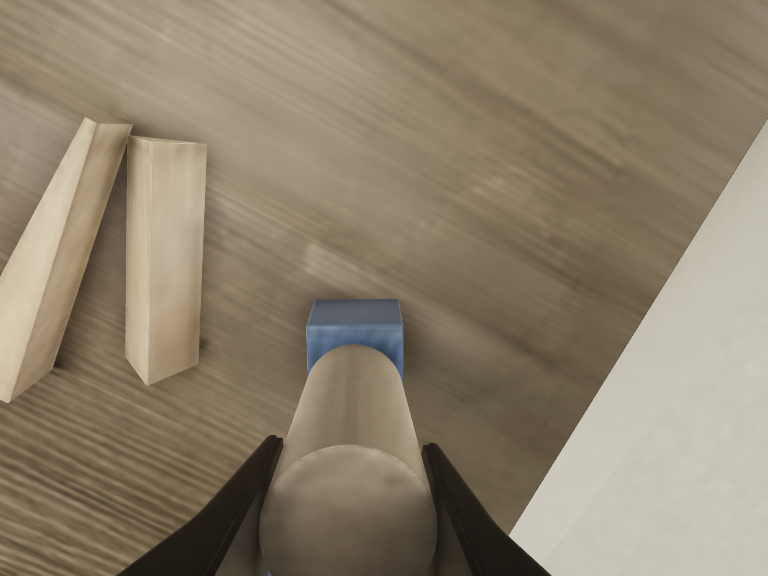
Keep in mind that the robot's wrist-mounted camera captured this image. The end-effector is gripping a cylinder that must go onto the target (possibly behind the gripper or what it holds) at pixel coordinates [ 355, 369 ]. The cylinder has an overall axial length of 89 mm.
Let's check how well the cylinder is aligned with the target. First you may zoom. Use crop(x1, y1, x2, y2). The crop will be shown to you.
crop(180, 226, 530, 576)
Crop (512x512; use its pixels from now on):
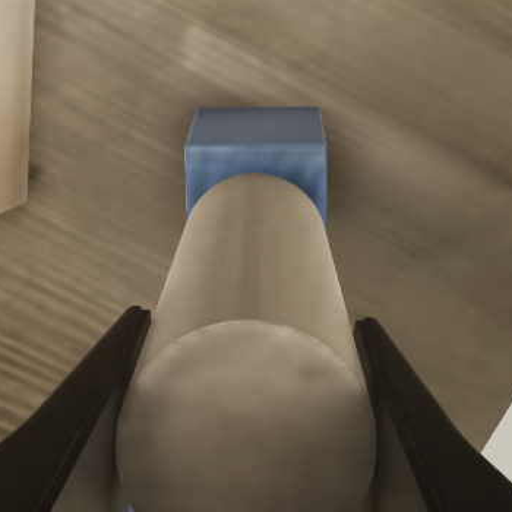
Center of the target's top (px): [256, 210]
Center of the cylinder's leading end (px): [254, 242]
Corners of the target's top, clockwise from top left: [183, 145], [327, 143], [326, 273], [188, 275]
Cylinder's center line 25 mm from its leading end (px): [253, 278]
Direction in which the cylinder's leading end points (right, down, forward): [-0.04, -0.09, 0.99]
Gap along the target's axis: 4.1 mm
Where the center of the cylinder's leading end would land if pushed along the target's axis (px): [255, 234]

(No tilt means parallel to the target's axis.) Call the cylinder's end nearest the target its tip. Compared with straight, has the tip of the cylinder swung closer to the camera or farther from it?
farther

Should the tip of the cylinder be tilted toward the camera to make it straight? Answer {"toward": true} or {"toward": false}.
{"toward": true}

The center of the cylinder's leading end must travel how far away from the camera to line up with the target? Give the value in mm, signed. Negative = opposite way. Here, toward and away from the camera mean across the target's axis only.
-5.5

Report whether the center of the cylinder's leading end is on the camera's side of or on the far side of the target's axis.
Far side
